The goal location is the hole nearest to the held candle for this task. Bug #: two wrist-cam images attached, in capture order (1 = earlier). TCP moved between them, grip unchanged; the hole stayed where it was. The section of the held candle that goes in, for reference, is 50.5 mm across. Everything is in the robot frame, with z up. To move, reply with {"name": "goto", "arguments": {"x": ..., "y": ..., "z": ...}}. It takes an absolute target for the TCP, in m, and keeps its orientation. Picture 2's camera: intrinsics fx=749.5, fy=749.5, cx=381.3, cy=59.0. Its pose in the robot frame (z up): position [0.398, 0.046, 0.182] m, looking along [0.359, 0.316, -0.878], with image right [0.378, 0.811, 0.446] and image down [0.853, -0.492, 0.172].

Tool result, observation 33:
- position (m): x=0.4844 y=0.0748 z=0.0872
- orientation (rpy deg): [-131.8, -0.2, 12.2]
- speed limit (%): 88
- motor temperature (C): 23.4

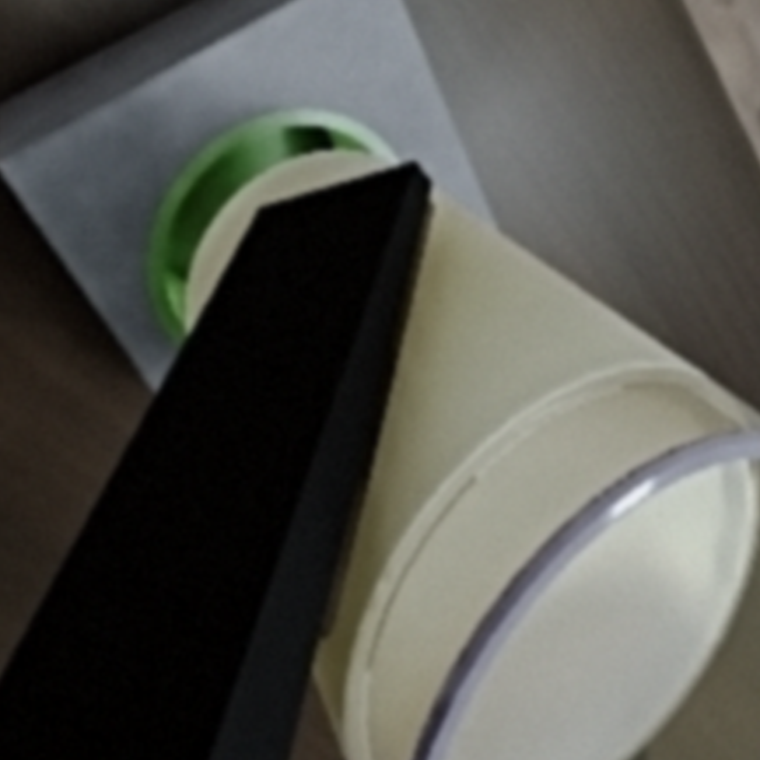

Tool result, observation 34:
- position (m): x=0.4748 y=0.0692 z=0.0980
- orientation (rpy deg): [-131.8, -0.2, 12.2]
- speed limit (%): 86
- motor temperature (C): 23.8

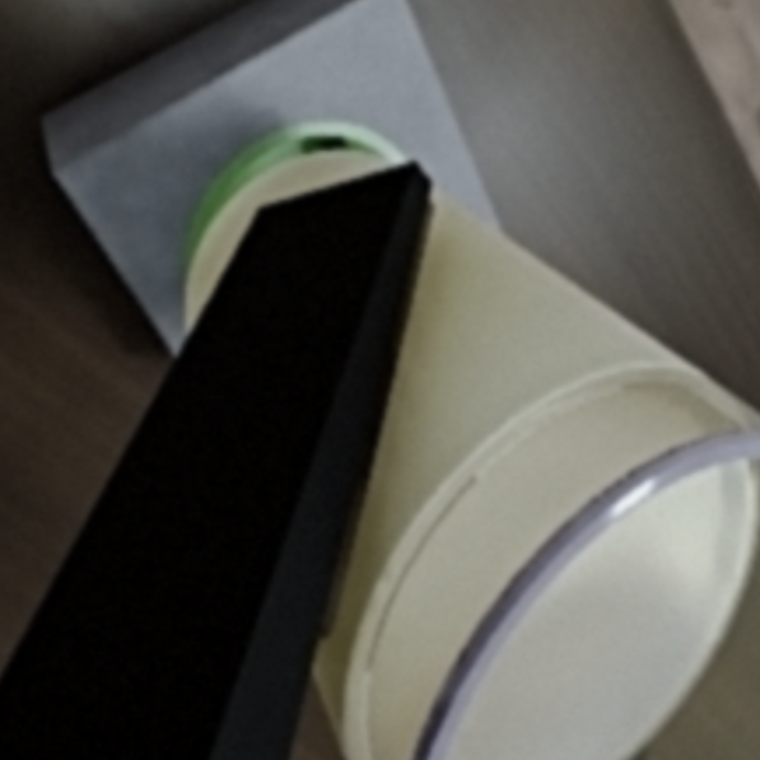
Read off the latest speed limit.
86%
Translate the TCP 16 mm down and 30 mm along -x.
{"name": "goto", "arguments": {"x": 0.4448, "y": 0.0692, "z": 0.0820}}
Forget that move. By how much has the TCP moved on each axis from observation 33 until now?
x=-0.0096 y=-0.0056 z=0.0108
